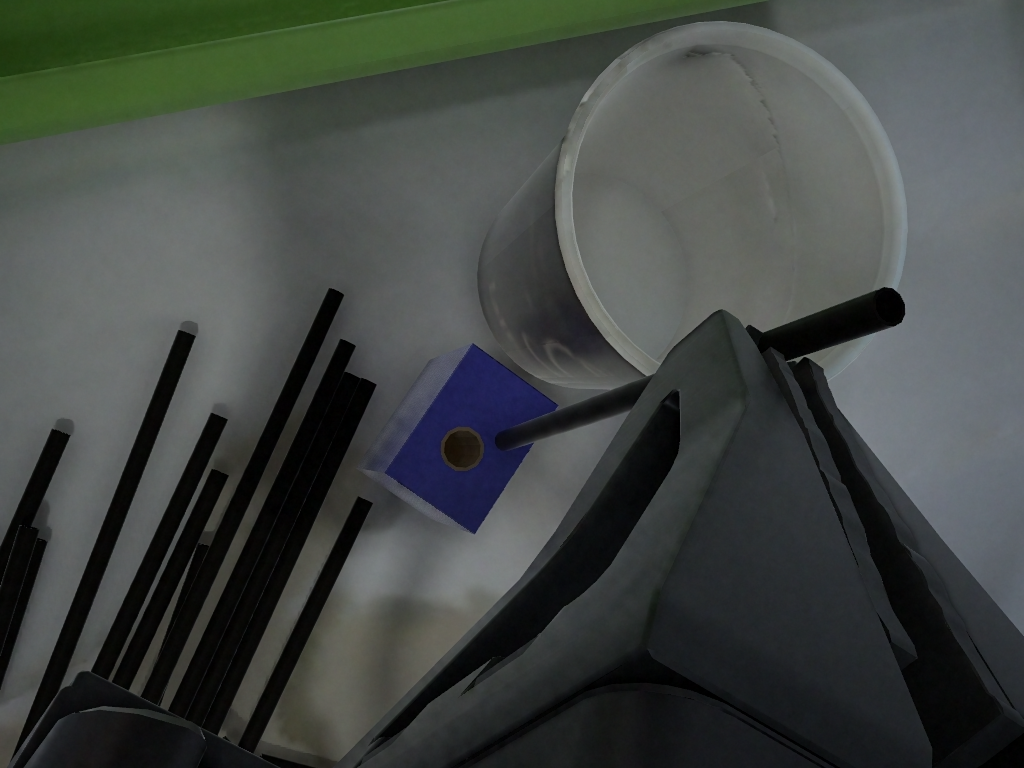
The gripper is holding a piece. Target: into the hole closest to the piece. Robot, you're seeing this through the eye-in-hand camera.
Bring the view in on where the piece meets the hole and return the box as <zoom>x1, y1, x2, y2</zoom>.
<zoom>380, 360, 570, 550</zoom>
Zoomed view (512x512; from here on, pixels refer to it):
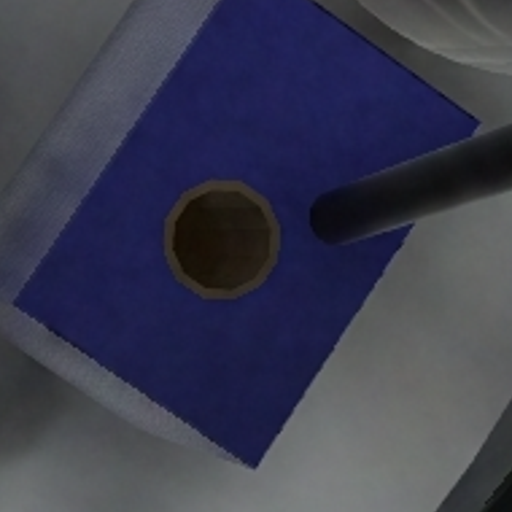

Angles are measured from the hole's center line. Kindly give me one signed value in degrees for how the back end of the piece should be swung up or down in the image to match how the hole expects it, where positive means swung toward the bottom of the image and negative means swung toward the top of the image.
+7°

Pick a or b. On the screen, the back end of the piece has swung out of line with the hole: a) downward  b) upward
b

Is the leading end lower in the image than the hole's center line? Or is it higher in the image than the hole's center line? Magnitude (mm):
Higher, 1.6 mm

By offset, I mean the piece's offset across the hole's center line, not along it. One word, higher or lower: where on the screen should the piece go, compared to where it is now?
lower

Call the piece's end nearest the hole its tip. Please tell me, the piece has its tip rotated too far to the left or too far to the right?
Too far to the left.

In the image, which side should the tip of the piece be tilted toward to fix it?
Right

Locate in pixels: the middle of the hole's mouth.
[222, 239]

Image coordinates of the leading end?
[335, 218]

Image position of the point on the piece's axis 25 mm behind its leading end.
[464, 173]

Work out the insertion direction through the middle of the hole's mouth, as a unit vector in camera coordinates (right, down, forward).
[-0.27, 0.05, 0.96]

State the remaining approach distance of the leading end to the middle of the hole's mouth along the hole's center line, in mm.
Hard to tell when looking along the axis: roughly 0 to 18 mm. A look from the side would help.

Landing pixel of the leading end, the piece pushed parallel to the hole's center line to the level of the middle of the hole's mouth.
[327, 218]

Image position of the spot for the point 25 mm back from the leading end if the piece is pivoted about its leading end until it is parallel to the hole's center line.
[432, 217]
